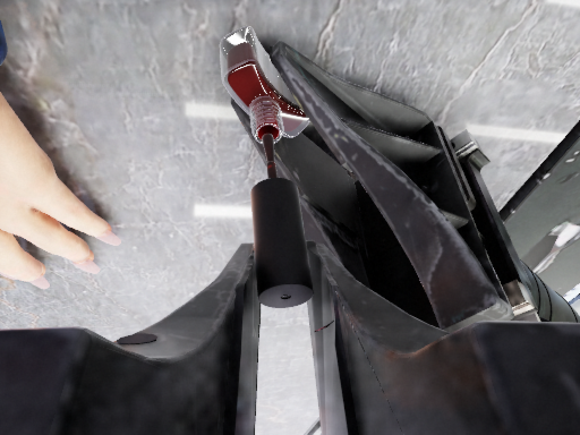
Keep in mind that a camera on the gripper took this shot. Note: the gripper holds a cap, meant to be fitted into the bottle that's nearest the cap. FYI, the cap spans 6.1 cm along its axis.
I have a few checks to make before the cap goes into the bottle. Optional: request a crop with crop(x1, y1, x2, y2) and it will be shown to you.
crop(200, 80, 330, 210)
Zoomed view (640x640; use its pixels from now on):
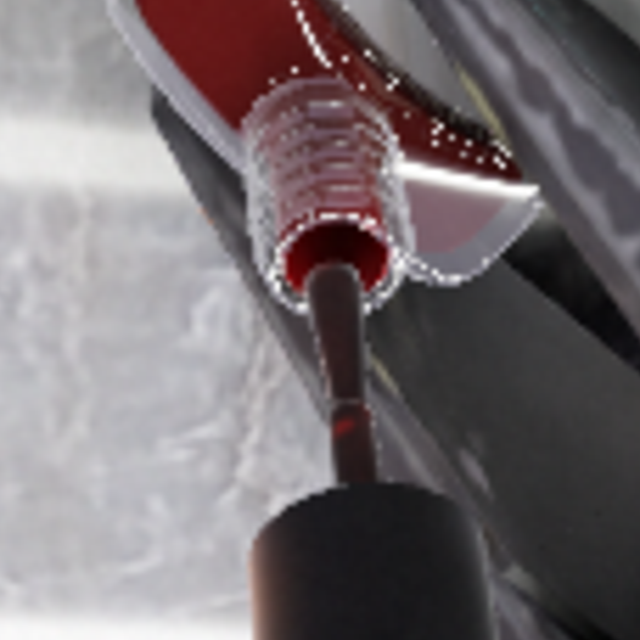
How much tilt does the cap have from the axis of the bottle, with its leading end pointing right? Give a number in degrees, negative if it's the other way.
-0.1
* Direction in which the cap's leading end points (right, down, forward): [-0.11, -0.81, 0.57]
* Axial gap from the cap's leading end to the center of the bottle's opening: 6.7 mm
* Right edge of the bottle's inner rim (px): (386, 257)
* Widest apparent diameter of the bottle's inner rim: 101 px
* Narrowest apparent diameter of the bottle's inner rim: 76 px
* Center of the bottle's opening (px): (335, 262)
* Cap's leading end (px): (332, 275)
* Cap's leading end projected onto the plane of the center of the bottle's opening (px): (325, 212)
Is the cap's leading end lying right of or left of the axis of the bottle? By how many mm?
Left, 0.3 mm
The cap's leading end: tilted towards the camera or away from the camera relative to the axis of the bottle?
Towards
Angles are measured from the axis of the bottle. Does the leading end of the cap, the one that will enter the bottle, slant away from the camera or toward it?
toward
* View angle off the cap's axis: 45.0 degrees
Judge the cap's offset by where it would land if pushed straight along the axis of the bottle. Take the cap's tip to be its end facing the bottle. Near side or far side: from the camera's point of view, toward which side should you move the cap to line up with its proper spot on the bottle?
Far side
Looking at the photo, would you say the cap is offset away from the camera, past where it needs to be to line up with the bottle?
No
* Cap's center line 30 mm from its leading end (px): (370, 621)
